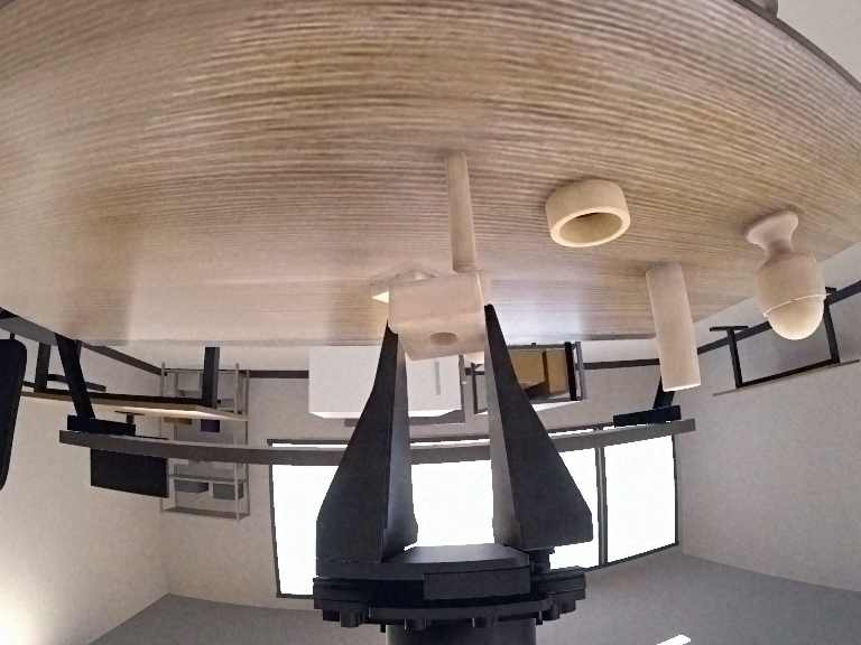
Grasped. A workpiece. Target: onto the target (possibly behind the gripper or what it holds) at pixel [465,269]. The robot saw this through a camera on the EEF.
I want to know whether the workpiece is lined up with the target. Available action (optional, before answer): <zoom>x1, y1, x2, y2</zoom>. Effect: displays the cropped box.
<zoom>390, 250, 530, 390</zoom>
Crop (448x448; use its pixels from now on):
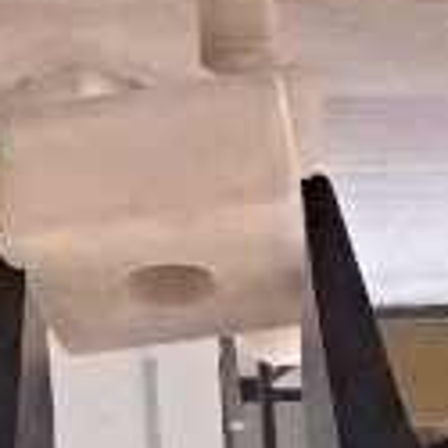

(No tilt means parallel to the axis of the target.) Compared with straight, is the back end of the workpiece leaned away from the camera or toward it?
Toward the camera

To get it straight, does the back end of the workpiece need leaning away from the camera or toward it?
Away from the camera

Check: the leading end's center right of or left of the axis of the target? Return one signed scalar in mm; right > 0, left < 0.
-9.4

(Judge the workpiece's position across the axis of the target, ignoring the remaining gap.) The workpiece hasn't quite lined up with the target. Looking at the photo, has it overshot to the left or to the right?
It has overshot to the left.

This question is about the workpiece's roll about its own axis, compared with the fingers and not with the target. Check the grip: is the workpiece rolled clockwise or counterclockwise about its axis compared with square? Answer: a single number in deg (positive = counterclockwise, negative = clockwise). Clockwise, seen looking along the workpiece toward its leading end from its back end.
9

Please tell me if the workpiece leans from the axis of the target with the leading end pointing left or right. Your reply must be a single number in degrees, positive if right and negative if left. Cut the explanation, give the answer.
-1

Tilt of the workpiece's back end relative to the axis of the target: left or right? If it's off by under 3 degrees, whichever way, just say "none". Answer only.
none

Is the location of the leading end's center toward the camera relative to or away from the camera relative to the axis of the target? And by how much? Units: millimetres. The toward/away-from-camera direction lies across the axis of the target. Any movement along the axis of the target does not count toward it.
away, 4.7 mm

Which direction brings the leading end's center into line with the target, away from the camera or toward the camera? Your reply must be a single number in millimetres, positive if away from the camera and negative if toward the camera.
-4.7

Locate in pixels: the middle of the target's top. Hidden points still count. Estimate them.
(240, 62)

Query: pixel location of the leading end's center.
(161, 161)

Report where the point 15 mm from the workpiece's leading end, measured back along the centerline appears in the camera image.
(168, 281)

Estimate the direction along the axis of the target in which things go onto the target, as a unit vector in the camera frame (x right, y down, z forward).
[-0.04, -0.96, 0.27]

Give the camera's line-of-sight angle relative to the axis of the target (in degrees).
67 degrees

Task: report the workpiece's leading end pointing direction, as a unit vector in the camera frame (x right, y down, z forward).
[-0.04, -0.87, 0.50]

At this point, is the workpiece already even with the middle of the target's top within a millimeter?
no

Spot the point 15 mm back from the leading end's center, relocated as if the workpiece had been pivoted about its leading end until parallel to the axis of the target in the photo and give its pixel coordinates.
(168, 294)

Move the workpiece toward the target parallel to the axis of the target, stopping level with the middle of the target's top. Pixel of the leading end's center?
(156, 83)

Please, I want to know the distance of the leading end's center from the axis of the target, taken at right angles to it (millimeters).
10.5 mm
